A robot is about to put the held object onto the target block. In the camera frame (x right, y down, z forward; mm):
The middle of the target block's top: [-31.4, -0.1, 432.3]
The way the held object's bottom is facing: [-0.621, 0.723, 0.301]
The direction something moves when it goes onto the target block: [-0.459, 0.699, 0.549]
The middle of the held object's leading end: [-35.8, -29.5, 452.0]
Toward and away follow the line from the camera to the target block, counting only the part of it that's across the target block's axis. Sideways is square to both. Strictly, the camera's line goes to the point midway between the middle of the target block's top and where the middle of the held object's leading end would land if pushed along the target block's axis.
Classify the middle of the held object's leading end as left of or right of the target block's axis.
left

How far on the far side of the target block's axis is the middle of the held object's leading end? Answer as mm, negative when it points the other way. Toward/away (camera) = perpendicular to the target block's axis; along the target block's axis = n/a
30.4

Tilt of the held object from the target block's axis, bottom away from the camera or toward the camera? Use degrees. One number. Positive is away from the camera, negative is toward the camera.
-15

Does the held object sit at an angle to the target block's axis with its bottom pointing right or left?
left
